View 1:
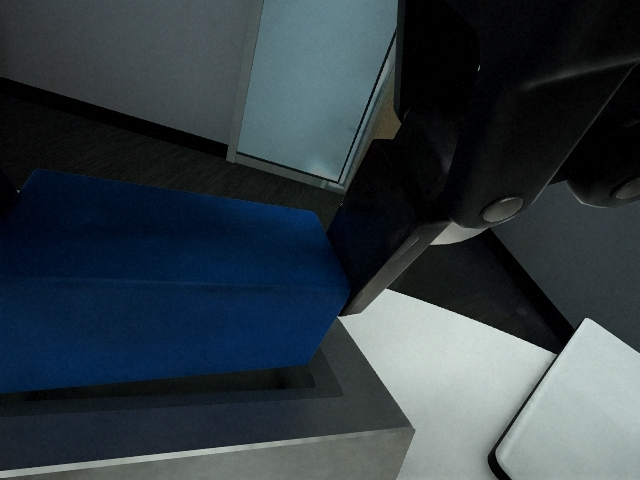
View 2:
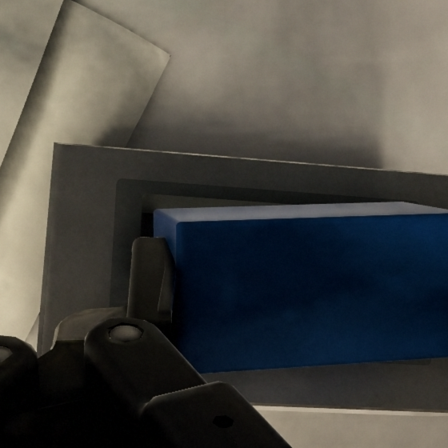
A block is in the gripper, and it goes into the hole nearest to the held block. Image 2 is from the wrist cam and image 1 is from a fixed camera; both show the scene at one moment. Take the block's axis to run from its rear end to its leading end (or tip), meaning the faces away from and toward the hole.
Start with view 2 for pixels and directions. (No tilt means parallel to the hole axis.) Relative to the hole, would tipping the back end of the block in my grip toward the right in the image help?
No

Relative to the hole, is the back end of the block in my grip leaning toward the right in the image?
Yes

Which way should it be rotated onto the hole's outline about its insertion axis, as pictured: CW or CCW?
CW

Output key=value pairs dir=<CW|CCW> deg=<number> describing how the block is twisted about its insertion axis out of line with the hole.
dir=CCW deg=6

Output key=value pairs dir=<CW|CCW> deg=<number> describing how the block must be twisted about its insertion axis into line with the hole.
dir=CW deg=6

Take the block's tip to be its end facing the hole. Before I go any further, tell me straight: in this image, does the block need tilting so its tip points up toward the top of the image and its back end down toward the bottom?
No

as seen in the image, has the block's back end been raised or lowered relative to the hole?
it's been lowered.

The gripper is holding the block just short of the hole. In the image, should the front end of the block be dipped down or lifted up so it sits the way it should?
down
